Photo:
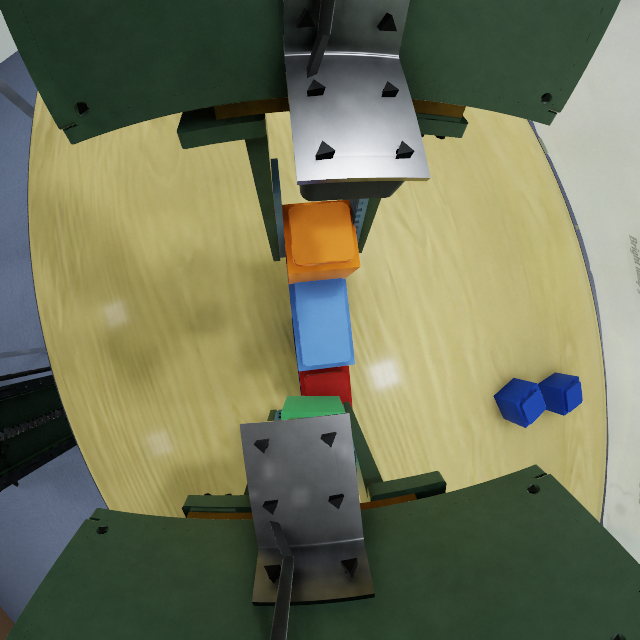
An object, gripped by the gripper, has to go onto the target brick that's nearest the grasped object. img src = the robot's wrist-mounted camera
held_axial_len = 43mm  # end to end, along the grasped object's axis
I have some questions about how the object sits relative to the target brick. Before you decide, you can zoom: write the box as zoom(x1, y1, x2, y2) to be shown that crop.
zoom(230, 340, 390, 500)
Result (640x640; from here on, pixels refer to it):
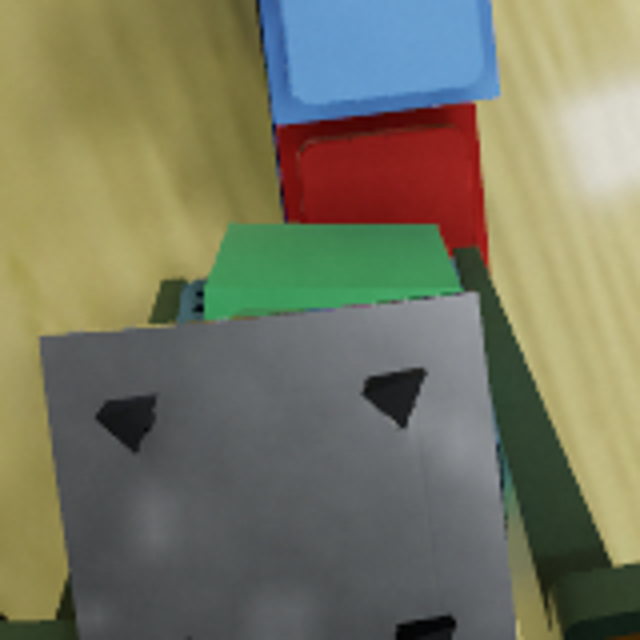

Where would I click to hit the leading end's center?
(331,322)

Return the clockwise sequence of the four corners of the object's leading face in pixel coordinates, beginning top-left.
(228,221), (437,223), (432,417), (229,416)

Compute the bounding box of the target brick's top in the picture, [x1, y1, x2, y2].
[294, 123, 482, 311]

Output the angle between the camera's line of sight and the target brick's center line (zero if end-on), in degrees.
15°

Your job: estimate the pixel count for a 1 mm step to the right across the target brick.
6.4

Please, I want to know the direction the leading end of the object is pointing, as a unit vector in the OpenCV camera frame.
[-0.02, 0.02, 1.00]

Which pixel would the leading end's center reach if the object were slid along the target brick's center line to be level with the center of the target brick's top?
(330,316)

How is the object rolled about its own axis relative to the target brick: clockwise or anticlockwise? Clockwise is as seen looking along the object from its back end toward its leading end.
Clockwise

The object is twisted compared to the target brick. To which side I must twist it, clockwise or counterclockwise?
Counterclockwise

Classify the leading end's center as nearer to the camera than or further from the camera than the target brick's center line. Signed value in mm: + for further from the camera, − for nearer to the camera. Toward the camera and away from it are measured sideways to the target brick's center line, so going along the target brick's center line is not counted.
12
